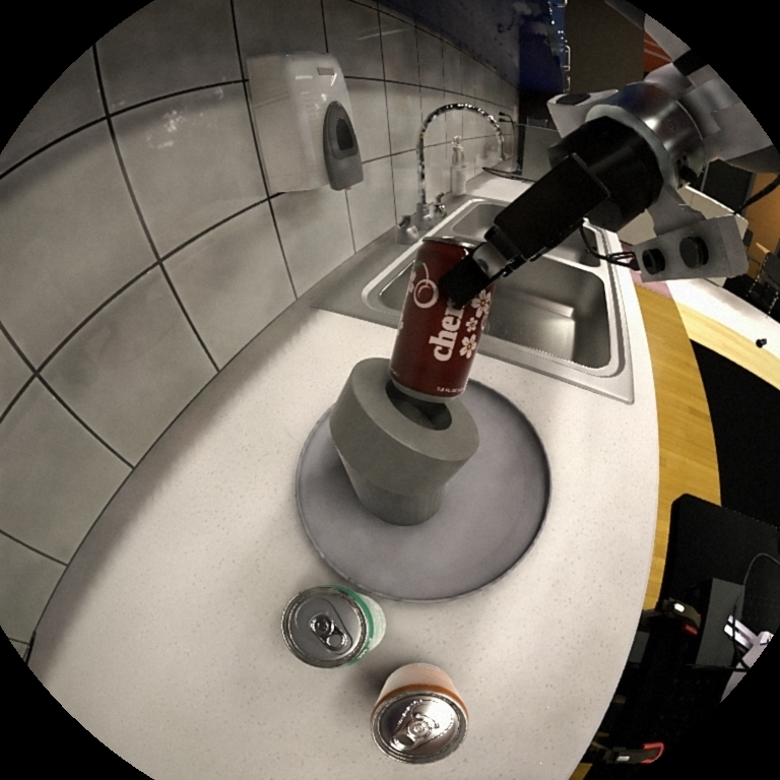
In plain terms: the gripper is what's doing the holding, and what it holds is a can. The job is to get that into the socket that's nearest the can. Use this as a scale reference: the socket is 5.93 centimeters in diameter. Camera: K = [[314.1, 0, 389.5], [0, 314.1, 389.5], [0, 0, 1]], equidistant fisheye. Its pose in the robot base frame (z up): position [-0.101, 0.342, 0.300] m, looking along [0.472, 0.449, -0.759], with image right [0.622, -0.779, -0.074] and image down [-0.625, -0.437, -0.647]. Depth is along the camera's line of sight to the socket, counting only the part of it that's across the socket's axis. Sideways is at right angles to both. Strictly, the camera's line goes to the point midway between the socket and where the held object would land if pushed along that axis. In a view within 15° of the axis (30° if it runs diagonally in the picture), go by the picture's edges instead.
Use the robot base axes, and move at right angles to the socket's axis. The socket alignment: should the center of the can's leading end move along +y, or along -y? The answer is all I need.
-y
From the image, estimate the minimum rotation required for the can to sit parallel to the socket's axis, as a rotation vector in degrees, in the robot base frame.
[15, 0, -10]
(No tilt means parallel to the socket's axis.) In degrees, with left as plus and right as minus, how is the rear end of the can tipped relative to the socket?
+17°
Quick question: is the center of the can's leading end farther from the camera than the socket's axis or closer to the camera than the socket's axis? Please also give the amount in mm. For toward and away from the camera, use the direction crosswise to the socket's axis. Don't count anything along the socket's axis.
Closer, 5.4 mm
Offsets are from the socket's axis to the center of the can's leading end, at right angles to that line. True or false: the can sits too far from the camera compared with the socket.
False
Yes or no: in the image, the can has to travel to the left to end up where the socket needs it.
No
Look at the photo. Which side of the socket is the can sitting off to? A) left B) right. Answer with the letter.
A
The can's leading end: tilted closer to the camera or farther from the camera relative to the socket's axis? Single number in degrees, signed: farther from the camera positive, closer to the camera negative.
-5
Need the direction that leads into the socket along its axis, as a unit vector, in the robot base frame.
[-0.53, 0.25, -0.81]
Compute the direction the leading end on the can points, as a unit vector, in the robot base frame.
[-0.54, -0.06, -0.84]
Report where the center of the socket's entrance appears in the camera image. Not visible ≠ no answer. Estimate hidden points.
x=419, y=402
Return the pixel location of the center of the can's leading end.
x=423, y=389
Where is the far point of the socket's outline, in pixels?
x=428, y=388
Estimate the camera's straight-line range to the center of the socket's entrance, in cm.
24.2 cm
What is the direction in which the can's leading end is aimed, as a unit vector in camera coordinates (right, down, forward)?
[-0.23, 0.91, 0.35]
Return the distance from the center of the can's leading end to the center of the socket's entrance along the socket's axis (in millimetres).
13.5 mm
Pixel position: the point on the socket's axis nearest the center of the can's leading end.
x=428, y=389
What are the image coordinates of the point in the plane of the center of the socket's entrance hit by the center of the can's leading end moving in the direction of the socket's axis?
x=414, y=402
